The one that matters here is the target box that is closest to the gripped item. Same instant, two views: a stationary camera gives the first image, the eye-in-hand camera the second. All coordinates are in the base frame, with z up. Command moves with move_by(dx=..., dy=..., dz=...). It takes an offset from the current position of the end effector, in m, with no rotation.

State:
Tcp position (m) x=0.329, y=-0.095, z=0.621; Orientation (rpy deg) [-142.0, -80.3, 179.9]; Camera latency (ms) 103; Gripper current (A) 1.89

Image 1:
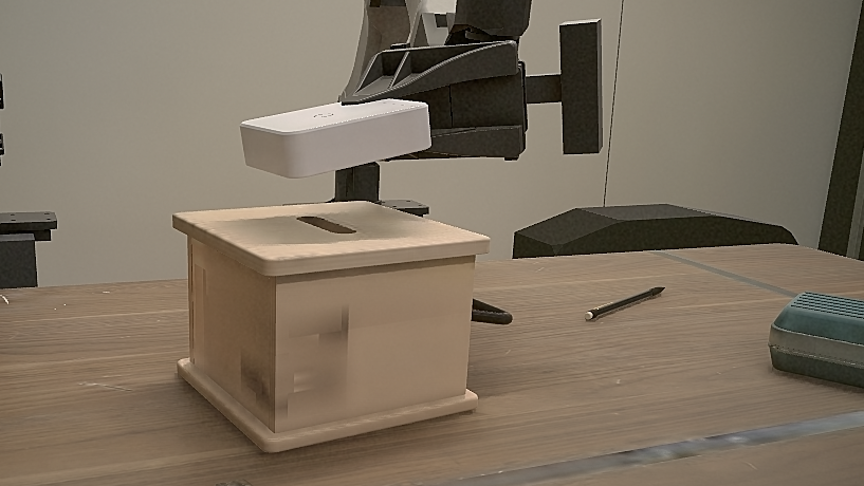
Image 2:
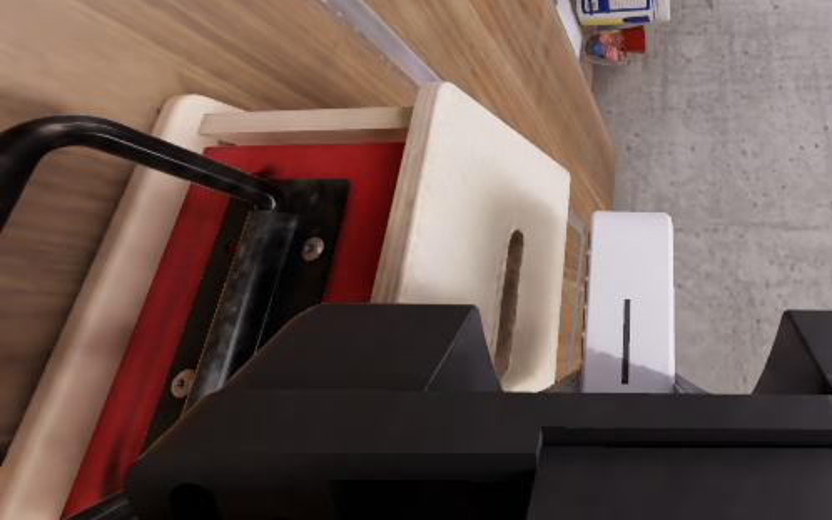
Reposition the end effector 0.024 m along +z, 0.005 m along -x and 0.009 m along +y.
move_by(dx=-0.005, dy=0.009, dz=0.024)
